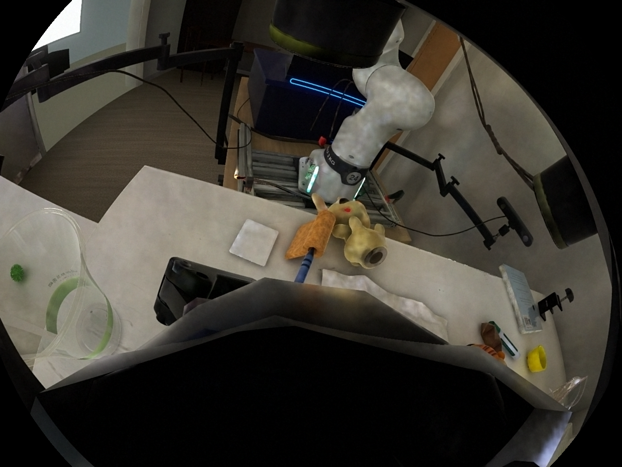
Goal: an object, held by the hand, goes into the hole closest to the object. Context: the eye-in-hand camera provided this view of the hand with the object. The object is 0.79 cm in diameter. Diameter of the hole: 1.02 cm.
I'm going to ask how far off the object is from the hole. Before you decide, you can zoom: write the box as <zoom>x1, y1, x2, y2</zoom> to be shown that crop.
<zoom>270, 190, 370, 290</zoom>
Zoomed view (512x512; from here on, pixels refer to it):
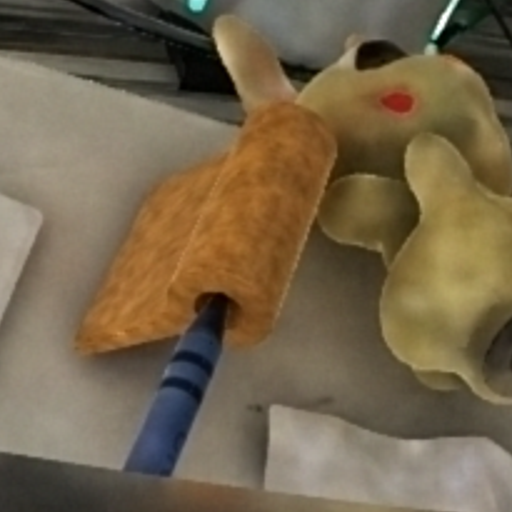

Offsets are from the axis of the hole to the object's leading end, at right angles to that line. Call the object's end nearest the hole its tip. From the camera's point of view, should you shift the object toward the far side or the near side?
The far side

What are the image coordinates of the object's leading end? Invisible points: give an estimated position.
(222, 297)

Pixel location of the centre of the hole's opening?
(219, 310)

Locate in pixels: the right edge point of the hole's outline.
(243, 321)

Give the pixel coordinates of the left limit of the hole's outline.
(194, 300)

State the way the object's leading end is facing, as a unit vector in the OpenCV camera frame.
[0.31, -0.66, 0.68]

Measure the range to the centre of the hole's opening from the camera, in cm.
22.5 cm

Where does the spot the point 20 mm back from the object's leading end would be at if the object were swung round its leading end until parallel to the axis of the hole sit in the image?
(187, 378)

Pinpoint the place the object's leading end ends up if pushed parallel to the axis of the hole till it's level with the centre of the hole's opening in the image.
(225, 288)

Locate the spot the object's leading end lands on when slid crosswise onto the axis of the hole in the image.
(215, 319)
